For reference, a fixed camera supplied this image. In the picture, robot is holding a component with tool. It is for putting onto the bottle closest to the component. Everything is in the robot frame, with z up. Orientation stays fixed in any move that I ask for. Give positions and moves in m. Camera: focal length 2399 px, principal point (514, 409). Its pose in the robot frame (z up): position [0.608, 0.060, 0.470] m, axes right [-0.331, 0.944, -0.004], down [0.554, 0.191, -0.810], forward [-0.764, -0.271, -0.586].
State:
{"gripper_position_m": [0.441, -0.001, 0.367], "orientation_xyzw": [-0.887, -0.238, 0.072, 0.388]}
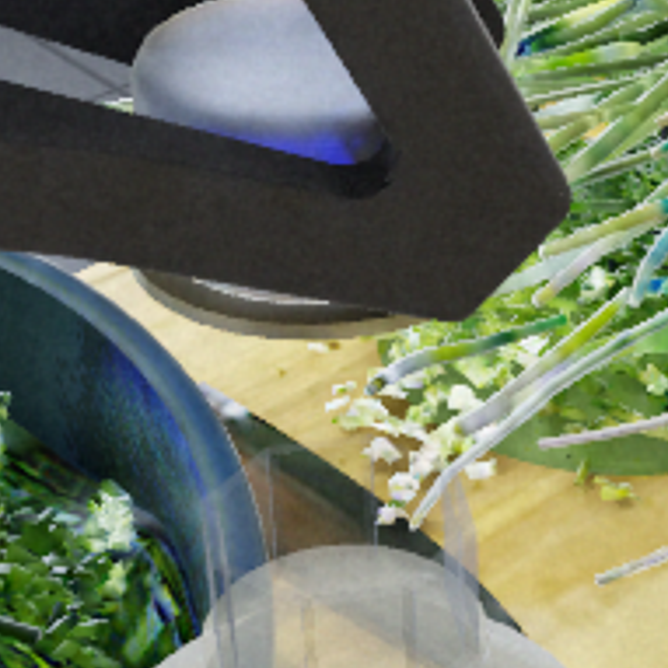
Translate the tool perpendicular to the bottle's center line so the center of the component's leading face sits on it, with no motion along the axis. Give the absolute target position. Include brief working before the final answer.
Now at [0.441, -0.001, 0.367]
Move by [0.004, 0.002, 0.000]
x: 0.441 + 0.004 = 0.445
y: -0.001 + 0.002 = 0.001
z: 0.367 + 0.000 = 0.367
Answer: [0.445, 0.001, 0.367]

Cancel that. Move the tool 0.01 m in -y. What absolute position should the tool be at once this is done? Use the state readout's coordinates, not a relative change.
[0.441, -0.011, 0.367]
